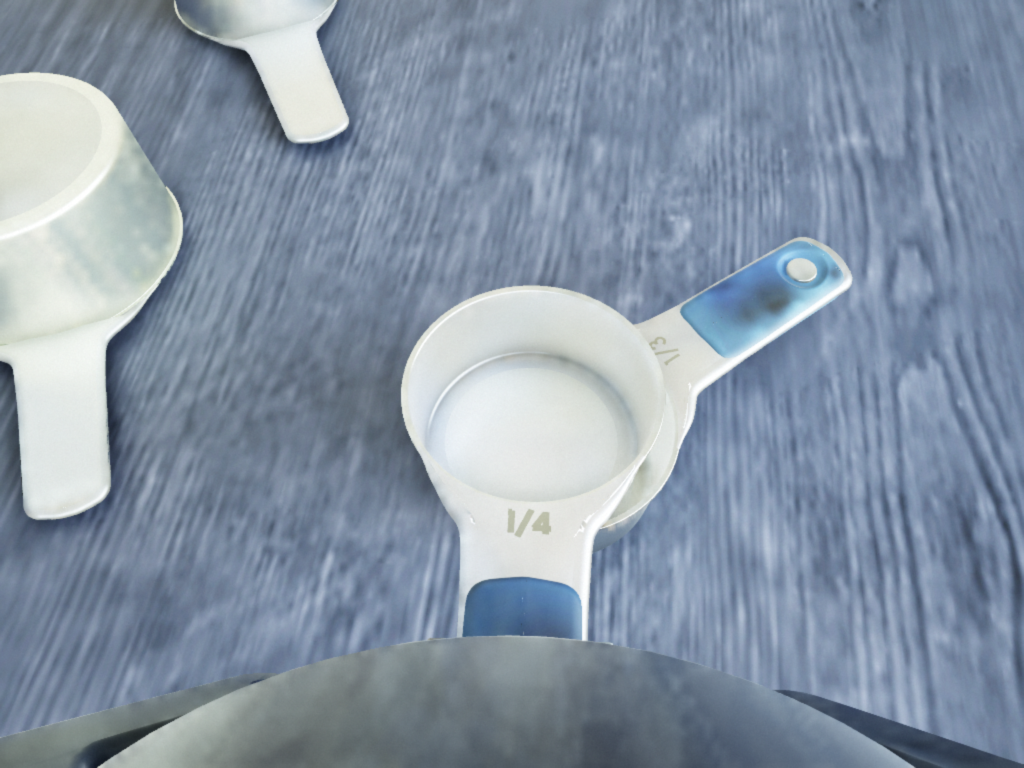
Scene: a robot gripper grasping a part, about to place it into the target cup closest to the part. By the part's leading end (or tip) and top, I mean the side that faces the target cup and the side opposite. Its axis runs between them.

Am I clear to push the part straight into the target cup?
Not yet. Move the part 7 mm right and 13 mm away from the camera. Then push it straight in.
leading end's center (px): (531, 440)
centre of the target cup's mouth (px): (558, 420)
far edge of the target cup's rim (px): (561, 326)
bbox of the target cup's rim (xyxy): [444, 327, 675, 528]
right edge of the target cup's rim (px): (675, 424)
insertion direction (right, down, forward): [0.02, 0.53, 0.85]
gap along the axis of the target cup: 11 mm
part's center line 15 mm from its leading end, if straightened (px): (531, 411)
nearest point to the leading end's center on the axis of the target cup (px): (560, 398)
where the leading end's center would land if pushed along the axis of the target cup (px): (531, 461)
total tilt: 1.6°
